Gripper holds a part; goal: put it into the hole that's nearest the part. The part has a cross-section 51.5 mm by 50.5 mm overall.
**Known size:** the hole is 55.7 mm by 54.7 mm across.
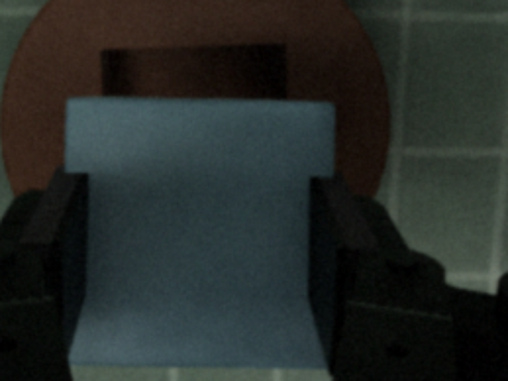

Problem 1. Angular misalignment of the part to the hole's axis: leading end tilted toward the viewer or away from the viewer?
Away
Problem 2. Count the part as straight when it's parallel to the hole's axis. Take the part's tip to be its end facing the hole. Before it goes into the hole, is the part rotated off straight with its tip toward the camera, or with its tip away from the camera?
It's rotated with its tip away from the camera.
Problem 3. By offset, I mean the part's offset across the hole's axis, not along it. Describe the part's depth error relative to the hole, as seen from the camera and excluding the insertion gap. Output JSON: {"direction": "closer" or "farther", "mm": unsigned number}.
{"direction": "farther", "mm": 3.5}
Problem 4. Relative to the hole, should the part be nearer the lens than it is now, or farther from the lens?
Nearer
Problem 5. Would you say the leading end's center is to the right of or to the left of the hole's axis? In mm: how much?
Left, 0.9 mm
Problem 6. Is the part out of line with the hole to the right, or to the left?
left
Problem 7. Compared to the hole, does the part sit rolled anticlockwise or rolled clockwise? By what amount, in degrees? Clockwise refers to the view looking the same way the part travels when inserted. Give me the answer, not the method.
Clockwise, 3°
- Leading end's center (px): [196, 197]
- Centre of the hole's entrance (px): [196, 134]
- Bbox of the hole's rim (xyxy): [100, 43, 287, 220]
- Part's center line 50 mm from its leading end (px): [198, 232]
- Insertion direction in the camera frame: [-0.02, -0.21, 0.98]
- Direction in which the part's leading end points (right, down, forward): [-0.01, 0.04, 1.00]
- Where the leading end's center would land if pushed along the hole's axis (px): [193, 145]
